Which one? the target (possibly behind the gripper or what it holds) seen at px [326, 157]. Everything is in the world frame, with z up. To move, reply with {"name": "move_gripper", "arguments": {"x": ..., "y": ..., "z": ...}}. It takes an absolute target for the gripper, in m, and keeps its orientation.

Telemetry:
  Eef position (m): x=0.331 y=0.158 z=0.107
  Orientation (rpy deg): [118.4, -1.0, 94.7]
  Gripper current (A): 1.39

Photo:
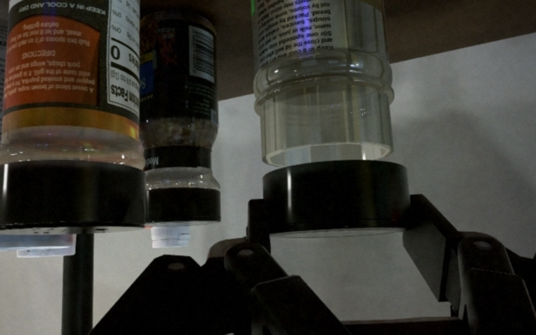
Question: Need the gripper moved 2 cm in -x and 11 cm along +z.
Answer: {"name": "move_gripper", "arguments": {"x": 0.311, "y": 0.158, "z": 0.217}}
